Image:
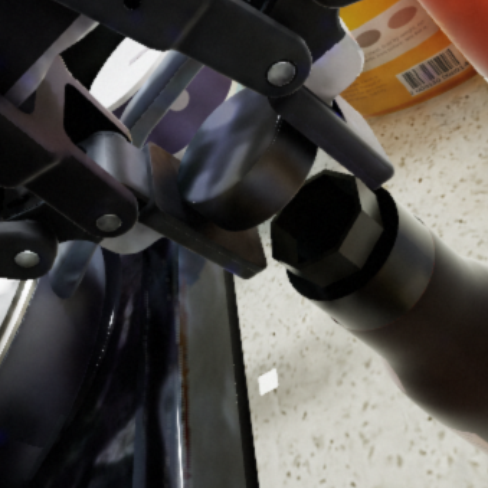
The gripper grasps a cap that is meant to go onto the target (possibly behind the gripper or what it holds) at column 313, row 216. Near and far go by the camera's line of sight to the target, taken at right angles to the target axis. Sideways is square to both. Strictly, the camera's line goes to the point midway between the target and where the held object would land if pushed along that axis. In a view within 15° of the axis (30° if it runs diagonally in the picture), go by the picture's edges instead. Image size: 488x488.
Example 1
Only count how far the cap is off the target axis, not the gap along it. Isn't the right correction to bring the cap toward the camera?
Yes

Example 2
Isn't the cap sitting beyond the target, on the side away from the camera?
Yes

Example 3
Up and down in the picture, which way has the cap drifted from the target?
Up

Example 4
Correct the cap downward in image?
Yes

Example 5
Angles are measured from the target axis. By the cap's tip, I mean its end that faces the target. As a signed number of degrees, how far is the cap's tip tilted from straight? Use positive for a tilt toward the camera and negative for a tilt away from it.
+2°

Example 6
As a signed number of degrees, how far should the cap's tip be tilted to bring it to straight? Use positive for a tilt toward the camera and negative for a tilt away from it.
-2°
